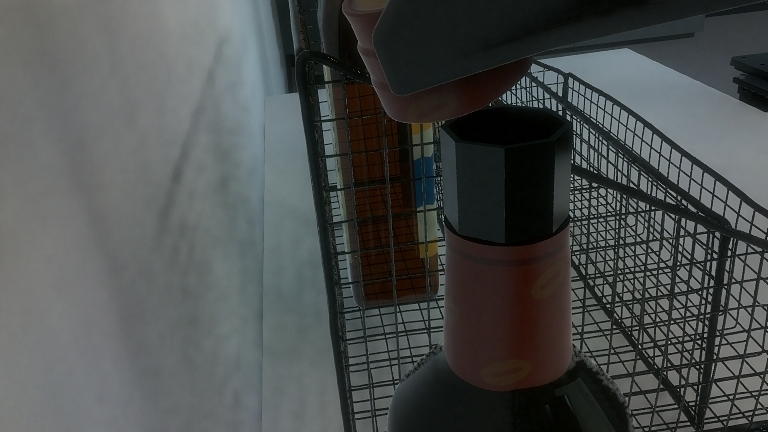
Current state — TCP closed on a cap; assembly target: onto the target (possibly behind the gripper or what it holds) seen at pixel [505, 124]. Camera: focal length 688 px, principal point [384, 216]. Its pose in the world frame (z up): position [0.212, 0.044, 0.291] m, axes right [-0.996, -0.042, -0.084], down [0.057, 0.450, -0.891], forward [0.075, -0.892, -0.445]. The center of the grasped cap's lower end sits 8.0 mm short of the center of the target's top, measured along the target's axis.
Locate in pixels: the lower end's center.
[459, 86]

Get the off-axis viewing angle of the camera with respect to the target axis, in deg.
71°

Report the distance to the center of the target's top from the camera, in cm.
14.6 cm

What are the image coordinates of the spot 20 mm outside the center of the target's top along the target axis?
[504, 26]

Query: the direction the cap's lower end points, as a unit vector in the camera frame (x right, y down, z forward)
[0.38, 0.76, 0.53]

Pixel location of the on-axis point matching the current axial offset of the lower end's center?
[505, 86]

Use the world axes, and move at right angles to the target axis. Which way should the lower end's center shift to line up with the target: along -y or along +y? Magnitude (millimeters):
+y, 2.9 mm

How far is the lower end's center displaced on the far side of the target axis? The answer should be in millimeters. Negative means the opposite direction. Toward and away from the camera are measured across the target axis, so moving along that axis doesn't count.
2.2

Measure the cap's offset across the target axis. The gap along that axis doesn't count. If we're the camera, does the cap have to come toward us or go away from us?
toward us

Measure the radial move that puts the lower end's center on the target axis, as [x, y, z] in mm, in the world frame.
[-9.0, 2.9, 0.0]

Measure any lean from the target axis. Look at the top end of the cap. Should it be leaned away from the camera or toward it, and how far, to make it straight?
Away from the camera, 10 degrees

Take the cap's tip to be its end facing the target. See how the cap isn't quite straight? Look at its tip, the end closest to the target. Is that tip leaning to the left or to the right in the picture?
Right

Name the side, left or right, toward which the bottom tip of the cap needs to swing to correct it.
left
